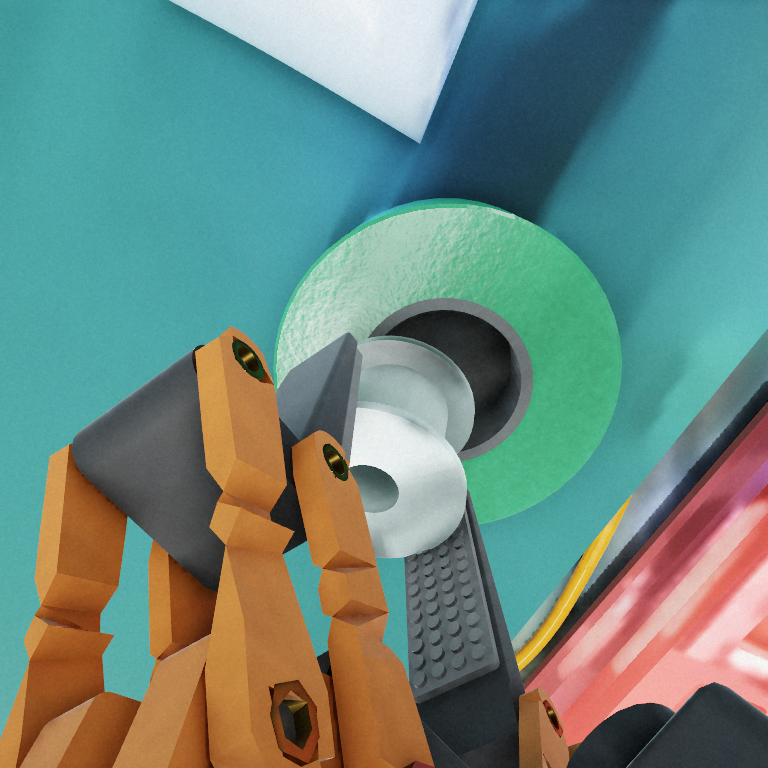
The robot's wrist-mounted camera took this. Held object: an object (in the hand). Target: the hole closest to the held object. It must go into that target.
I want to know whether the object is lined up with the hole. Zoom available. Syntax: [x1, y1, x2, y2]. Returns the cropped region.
[190, 210, 570, 590]
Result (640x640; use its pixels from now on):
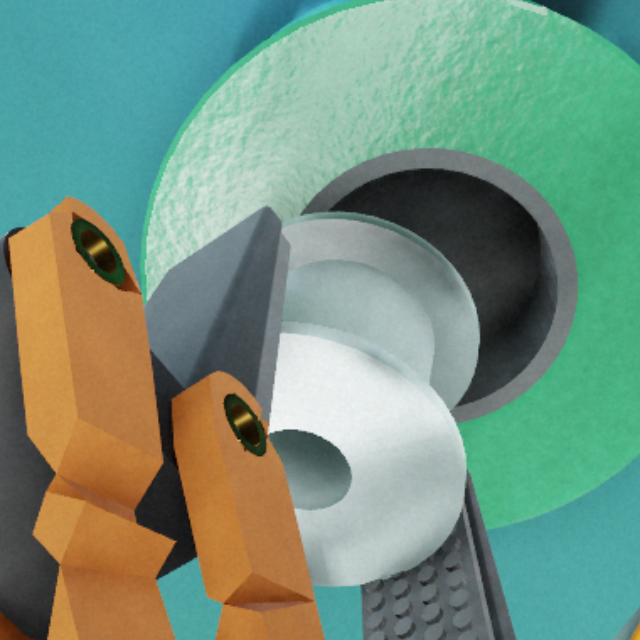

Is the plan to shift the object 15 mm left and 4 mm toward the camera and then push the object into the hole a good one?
No. That move goes the wrong way. Tilt the object's rear end 6.7° right and 9.1° toward the camera, pivoting on its leading end. Move the object 15 mm right and 4 mm toward the camera. Then push it straight in.

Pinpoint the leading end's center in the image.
(346, 330)

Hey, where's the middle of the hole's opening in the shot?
(425, 295)

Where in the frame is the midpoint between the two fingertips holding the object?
(325, 374)

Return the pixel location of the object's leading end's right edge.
(479, 345)

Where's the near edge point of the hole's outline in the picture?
(433, 168)

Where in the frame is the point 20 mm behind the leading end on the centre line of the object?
(325, 393)

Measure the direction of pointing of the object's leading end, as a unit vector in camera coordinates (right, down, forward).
[0.20, -0.50, 0.84]

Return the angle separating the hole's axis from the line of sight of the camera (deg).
21.8°

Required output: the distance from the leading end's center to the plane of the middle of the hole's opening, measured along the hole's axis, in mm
10 mm

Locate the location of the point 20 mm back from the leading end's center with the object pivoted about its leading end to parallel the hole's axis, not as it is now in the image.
(339, 379)

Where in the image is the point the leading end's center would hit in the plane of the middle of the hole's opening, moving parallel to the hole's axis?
(349, 310)

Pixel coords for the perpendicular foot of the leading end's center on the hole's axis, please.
(426, 315)
